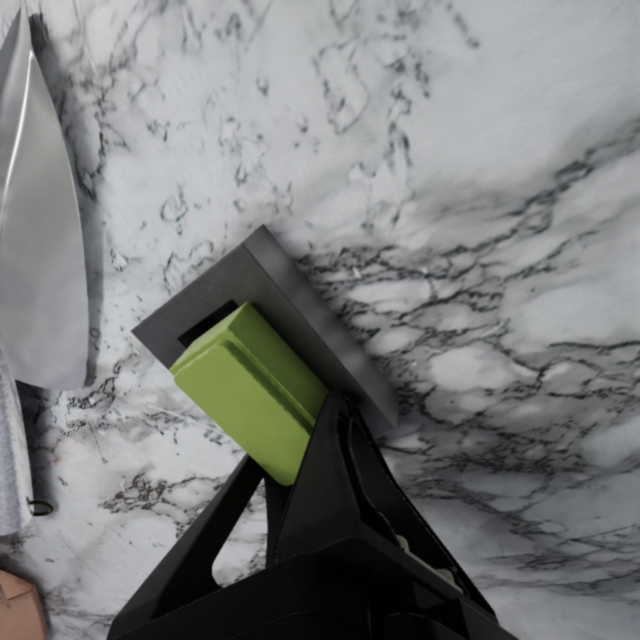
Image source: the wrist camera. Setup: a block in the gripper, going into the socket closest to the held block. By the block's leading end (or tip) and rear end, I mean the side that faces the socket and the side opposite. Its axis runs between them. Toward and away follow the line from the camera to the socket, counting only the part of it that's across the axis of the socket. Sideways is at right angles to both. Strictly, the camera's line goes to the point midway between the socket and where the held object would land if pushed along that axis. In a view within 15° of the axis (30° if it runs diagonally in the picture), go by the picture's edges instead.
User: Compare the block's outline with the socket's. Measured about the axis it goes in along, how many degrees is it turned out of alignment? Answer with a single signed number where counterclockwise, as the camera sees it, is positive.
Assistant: +2 degrees
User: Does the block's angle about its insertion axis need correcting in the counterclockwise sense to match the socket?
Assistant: No.
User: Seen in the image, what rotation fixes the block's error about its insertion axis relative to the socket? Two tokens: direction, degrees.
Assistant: clockwise 2
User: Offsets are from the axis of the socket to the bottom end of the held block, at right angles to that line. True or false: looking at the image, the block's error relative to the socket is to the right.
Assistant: True
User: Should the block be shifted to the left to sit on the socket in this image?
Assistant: Yes
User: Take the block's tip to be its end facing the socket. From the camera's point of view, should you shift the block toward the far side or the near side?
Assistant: The far side
